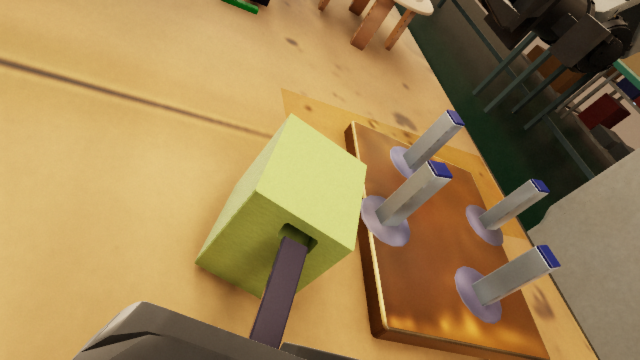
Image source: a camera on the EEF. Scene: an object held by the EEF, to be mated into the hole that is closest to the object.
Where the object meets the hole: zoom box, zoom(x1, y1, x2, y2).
zoom(210, 170, 380, 340)
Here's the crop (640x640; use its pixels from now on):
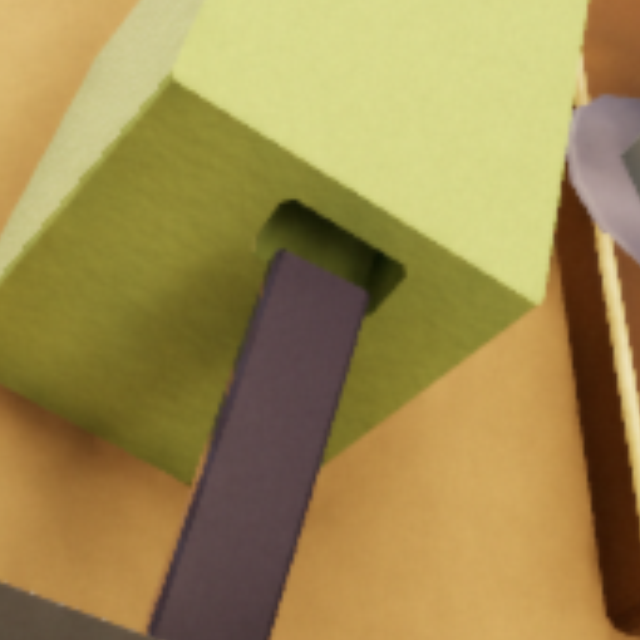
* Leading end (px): [320, 274]

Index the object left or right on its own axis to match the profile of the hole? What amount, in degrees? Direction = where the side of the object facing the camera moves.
3 degrees right

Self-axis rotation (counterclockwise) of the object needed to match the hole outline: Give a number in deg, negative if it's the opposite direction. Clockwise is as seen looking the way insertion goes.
-3
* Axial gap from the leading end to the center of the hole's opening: 3.8 mm

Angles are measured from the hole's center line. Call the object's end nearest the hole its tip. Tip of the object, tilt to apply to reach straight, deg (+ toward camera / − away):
-12°

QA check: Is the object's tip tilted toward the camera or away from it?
The tip is tilted 12° toward the camera.

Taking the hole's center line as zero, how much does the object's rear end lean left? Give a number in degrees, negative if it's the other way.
1
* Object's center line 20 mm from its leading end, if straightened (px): [260, 473]
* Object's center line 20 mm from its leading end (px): [249, 495]
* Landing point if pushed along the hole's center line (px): [330, 242]
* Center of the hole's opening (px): [327, 259]
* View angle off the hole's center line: 50 degrees
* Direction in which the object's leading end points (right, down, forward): [0.24, -0.76, 0.60]

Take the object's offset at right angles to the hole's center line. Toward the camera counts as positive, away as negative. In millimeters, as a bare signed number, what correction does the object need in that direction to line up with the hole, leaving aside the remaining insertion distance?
-2.4

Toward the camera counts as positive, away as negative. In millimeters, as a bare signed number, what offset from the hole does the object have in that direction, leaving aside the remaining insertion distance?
2.4
